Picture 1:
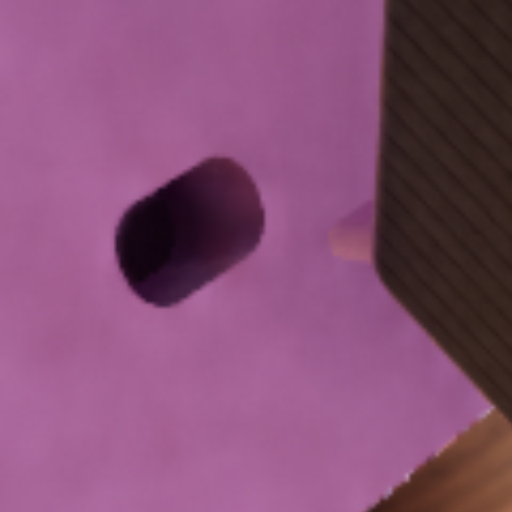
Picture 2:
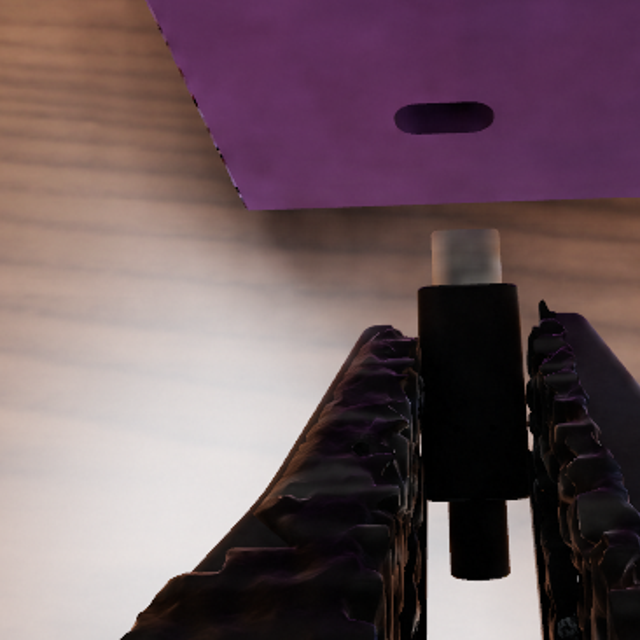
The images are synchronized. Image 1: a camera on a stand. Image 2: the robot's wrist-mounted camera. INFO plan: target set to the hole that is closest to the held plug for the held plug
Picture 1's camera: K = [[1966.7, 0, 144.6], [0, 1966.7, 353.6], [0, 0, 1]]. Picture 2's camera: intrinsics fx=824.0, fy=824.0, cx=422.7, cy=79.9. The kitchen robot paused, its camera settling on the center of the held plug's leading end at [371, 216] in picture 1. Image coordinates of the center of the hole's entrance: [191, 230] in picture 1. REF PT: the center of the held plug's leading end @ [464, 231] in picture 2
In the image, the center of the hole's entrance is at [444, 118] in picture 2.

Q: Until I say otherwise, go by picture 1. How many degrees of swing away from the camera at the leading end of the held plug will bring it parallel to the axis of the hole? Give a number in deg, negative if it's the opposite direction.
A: 5

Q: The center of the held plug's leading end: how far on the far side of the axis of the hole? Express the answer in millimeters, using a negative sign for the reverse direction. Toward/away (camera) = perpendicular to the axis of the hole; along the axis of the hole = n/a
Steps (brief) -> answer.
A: Picture 1: leading end at [371, 216], hole at [191, 230]
Picture 2: leading end at [464, 231], hole at [444, 118]
Let g be the gap along the axis, d the offset away from picture 1's camera, and s the offset downward in picture 1
s ≈ 1.1 mm
In picture 1 it looks 11.1 mm out along the axis: 0.6 g + 0.8 d - 0.01 s = 11.1
In picture 2 it looks 2.0 mm across the axis (right is positive): 0.95 d - 0.32 s = 2.0
Solving: g = 15.2 mm, d = 2.5 mm
So: 2.5

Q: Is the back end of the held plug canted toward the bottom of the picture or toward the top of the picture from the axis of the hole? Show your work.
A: Leading end at [371, 216]
10 mm back along its center line: [498, 235]
If it were straight, that would be at [485, 196]
The difference has a component of 41.1 px toward the bottom of the picture
At about 17.17 px/mm, that's 41.1 / 17.17 = 2.4 mm
Its back end leans asin(2.4 / 10) = 14° that way, so its leading end points toward the top of the picture
So: down
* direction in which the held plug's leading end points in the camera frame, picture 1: [-0.66, -0.17, 0.73]
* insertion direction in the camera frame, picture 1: [-0.57, 0.06, 0.82]
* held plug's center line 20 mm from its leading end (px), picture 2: [472, 407]
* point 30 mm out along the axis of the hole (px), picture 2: [452, 348]
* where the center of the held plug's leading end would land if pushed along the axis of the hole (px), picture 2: [459, 125]
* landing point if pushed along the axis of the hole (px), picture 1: [223, 241]
